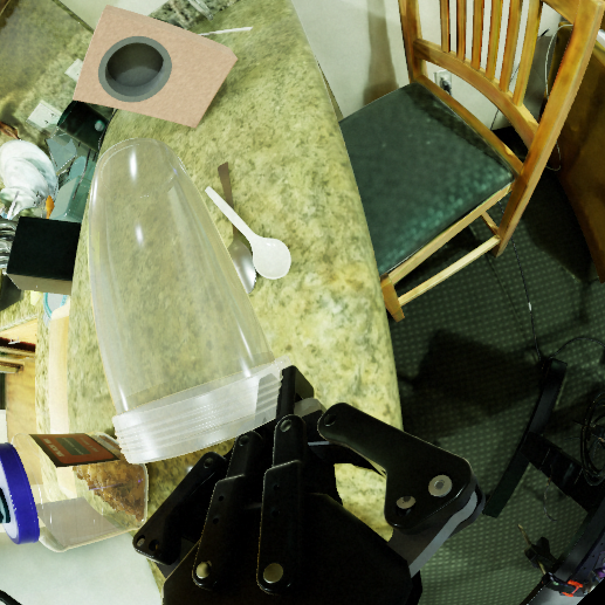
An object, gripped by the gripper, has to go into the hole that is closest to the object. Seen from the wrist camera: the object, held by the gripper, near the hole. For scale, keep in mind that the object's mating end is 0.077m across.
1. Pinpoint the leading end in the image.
(136, 169)

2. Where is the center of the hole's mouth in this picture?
(134, 70)

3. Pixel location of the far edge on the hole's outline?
(134, 96)

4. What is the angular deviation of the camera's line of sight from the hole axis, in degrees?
21.3

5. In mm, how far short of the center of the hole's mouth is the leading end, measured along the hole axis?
Unclear at this size: about 181 to 226 mm. A closer look would settle it.

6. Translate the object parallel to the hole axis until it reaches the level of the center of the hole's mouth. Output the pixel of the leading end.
(134, 67)

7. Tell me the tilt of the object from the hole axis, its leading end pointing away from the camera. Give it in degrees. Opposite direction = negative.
-6.2

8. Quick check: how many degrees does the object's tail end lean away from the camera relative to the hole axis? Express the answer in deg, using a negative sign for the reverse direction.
6.2

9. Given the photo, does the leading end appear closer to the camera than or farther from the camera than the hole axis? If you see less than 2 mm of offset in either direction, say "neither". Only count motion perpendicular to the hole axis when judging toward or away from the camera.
closer

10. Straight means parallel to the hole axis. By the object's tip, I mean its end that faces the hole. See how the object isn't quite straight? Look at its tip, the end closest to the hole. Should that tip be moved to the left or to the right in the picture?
Right

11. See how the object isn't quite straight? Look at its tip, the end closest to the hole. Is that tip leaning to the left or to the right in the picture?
Left
